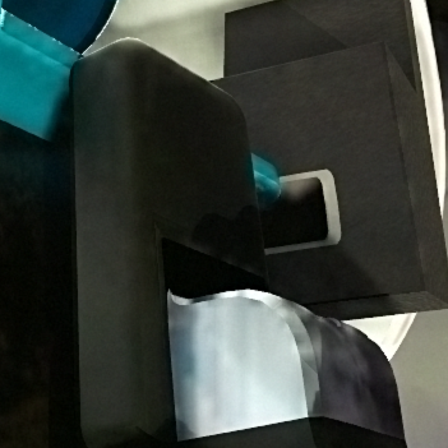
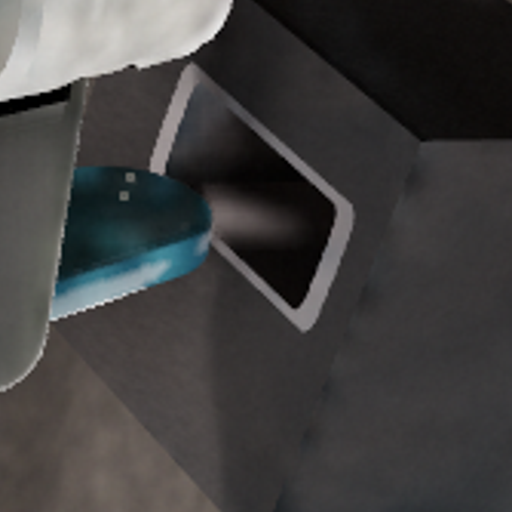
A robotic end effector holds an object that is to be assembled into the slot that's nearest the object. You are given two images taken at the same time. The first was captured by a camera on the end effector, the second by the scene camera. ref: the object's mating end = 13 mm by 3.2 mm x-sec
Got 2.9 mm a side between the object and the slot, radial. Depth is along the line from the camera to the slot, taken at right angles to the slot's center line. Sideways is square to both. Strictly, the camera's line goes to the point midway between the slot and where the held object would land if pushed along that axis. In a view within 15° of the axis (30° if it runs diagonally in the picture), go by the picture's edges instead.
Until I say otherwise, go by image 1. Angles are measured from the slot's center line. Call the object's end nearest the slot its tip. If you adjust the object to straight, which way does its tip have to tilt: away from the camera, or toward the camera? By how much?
Away from the camera, 13.4 degrees
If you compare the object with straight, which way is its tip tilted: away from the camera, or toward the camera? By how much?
Toward the camera, 13.4 degrees
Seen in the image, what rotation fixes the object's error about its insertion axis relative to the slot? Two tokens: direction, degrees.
clockwise 7.3
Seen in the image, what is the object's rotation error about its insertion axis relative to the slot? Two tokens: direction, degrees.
anticlockwise 7.3
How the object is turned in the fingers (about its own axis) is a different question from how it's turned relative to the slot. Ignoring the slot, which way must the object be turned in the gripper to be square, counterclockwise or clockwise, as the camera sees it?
It must be turned clockwise in the gripper.
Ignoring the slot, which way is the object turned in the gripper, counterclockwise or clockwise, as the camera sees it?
It's turned counterclockwise in the gripper.
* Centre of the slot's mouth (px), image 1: x=261, y=217
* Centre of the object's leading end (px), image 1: x=256, y=202
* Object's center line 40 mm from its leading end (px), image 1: x=55, y=100
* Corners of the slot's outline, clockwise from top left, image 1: x=197, y=197, x=321, y=175, x=329, y=239, x=202, y=258
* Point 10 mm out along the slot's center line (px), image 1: x=236, y=204
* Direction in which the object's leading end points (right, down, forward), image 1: [0.59, 0.34, 0.73]
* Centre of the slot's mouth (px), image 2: x=246, y=194
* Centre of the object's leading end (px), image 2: x=184, y=201
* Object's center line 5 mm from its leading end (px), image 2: x=136, y=217
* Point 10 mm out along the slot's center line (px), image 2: x=137, y=196
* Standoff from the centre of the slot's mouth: 4.5 mm
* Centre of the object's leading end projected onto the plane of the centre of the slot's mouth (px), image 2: x=232, y=200
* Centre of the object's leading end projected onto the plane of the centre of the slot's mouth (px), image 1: x=267, y=207
